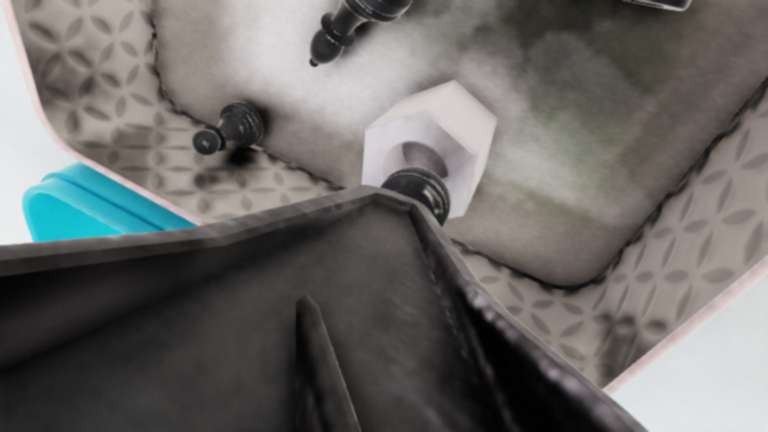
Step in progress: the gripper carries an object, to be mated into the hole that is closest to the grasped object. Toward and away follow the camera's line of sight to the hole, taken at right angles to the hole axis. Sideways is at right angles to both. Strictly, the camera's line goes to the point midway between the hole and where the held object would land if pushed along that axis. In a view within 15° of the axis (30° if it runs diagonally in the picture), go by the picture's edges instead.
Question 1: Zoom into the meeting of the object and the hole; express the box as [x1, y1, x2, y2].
[340, 110, 510, 280]
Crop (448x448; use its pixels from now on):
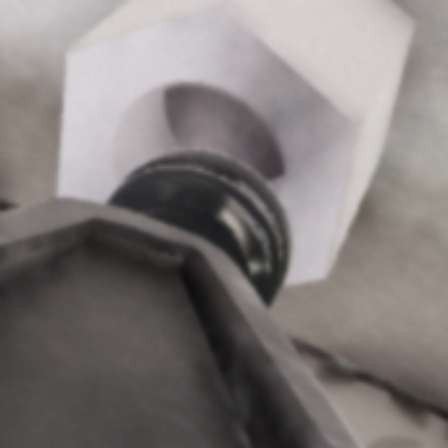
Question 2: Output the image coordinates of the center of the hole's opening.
[196, 167]
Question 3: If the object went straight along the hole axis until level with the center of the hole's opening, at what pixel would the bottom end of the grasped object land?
[239, 177]
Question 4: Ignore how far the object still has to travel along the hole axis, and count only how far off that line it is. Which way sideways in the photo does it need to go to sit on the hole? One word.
left
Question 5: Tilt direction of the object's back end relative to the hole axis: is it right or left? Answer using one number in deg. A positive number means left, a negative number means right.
0
